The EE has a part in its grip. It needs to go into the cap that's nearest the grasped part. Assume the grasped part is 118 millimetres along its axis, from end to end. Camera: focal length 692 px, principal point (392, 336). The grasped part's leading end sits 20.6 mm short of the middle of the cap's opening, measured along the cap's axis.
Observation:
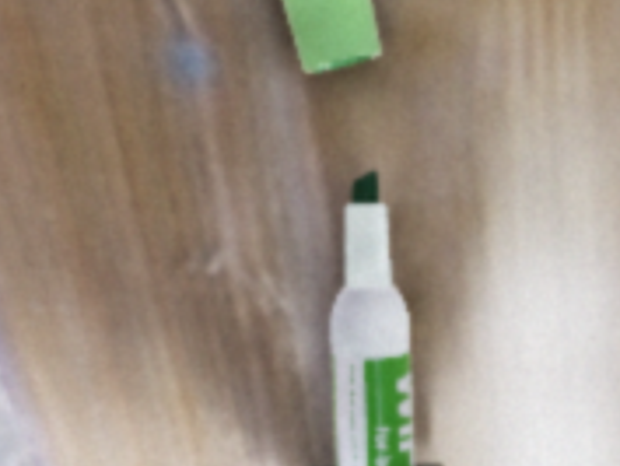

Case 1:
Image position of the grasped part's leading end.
(368, 169)
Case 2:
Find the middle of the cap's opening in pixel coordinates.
(343, 62)
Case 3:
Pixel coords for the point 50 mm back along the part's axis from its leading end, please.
(377, 413)
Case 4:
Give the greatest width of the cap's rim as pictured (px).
69 px
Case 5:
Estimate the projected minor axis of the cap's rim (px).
6 px
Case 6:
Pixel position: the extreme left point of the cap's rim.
(309, 71)
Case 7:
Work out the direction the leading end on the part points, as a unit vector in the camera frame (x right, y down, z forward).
[-0.03, -0.98, -0.20]
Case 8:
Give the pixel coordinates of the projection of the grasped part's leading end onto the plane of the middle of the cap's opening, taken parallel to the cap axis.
(341, 60)
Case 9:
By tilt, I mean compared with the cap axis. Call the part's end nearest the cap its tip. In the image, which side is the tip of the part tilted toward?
Right
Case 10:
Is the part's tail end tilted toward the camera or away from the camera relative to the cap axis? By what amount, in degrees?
toward, 6.0°
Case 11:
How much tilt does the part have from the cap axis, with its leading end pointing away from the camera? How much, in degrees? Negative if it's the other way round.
6.0
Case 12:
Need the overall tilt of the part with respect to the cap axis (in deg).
13.6°
